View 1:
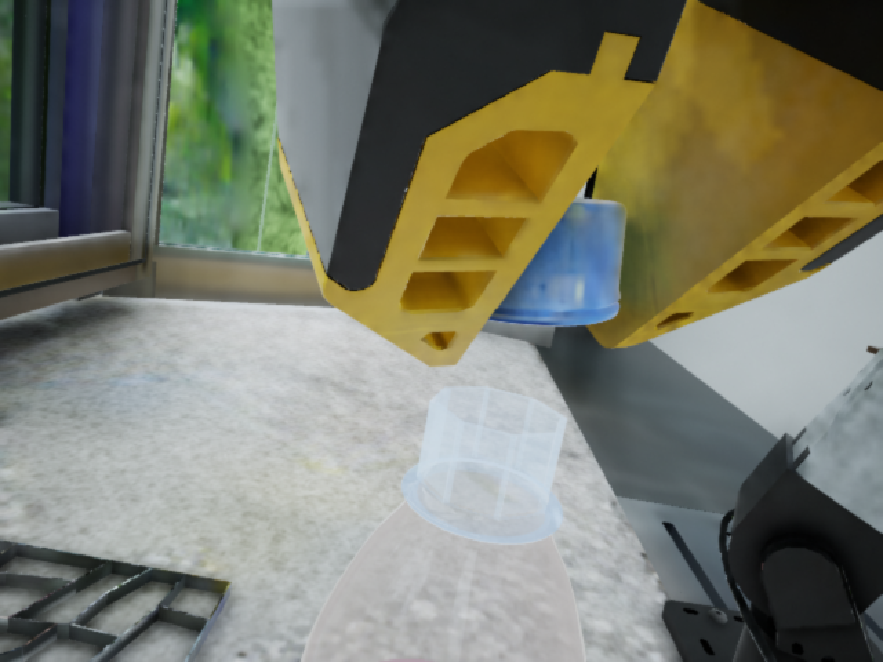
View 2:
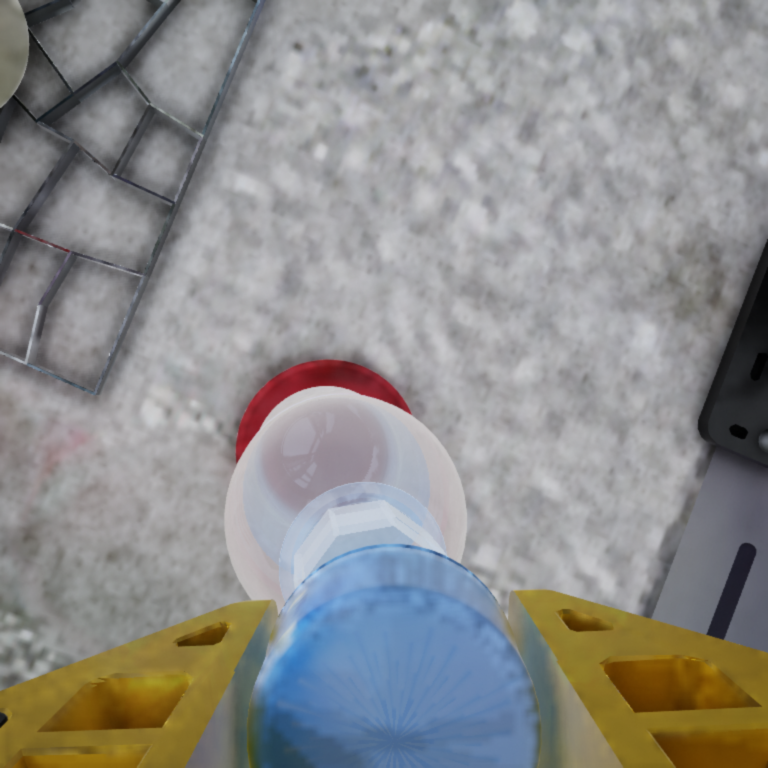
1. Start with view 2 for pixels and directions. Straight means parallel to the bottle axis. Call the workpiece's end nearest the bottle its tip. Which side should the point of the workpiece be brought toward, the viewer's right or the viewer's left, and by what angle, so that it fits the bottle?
The viewer's left, 6°
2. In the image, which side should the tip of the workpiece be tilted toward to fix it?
Left
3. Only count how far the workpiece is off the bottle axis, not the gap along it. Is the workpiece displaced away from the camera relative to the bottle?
Yes
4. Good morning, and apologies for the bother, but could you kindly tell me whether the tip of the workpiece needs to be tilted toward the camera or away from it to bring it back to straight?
Toward
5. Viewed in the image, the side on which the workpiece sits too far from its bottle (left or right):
Left
